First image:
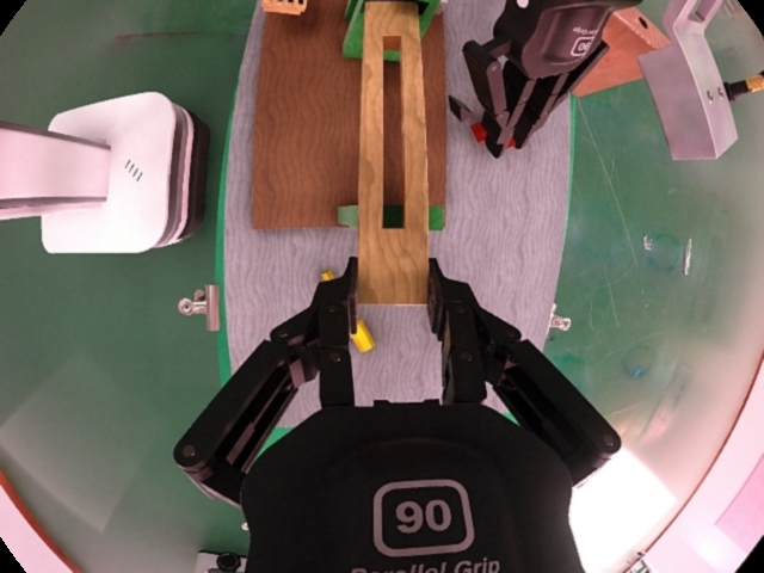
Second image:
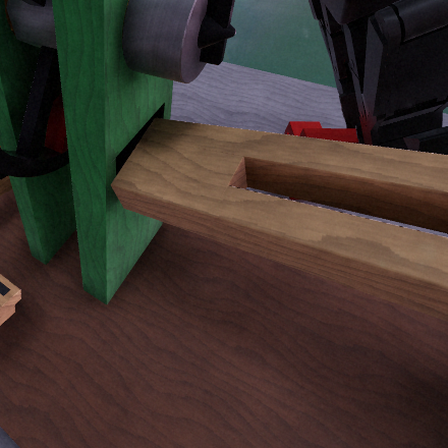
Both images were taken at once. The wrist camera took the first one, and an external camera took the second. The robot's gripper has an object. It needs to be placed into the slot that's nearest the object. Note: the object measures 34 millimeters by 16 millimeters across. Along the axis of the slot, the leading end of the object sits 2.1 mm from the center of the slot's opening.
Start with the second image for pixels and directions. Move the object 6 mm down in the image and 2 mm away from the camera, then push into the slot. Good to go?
Not yet. That move goes the wrong way. Swing the object's back end 7 degrees down in the image and 10 degrees away from the camera, pivoting on its leading end. Twist it 12 degrees clockwise, as seen from its back end. Move the object 6 mm up in the image and 2 mm away from the camera. Then push it straight in.
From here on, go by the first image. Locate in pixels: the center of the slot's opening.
(400, 5)
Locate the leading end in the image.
(390, 8)
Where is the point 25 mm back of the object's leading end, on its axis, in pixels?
(391, 31)
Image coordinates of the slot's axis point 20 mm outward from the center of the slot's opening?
(400, 27)
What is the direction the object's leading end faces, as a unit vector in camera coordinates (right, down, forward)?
[0.00, -1.00, -0.02]
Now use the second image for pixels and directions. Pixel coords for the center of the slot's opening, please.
(141, 145)
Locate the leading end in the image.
(138, 162)
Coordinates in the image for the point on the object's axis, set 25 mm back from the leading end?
(202, 177)
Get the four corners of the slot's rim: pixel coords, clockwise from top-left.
(164, 103), (161, 136), (118, 189), (117, 157)
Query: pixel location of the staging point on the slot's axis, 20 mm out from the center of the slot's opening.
(191, 163)
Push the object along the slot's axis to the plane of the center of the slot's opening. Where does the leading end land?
(133, 160)
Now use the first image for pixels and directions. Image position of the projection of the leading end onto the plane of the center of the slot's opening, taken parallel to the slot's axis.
(391, 6)
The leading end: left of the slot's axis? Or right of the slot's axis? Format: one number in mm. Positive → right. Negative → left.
-6
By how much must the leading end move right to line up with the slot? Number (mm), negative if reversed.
6
